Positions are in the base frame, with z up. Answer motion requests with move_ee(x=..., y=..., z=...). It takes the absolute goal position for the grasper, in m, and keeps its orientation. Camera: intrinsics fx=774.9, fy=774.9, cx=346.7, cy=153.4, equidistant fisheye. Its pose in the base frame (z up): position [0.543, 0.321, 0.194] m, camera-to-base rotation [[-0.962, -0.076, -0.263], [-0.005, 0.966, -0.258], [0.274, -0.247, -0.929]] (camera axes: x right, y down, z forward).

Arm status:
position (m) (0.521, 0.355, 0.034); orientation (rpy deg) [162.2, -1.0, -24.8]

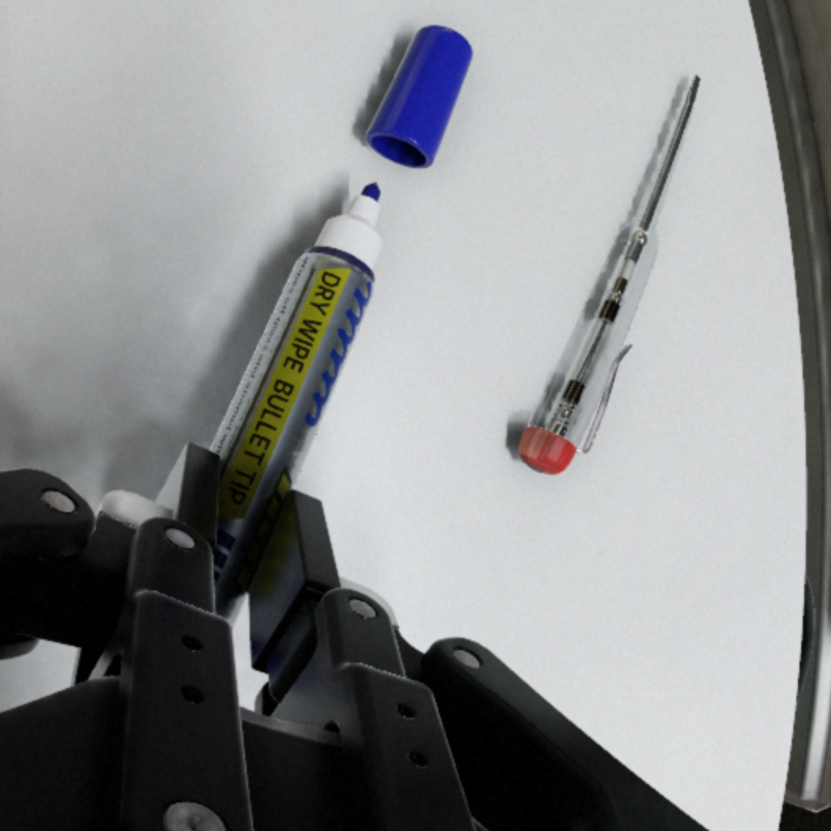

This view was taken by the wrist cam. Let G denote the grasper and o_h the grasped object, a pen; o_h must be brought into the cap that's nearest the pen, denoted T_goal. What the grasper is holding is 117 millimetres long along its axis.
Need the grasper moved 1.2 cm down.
move_ee(x=0.521, y=0.355, z=0.022)
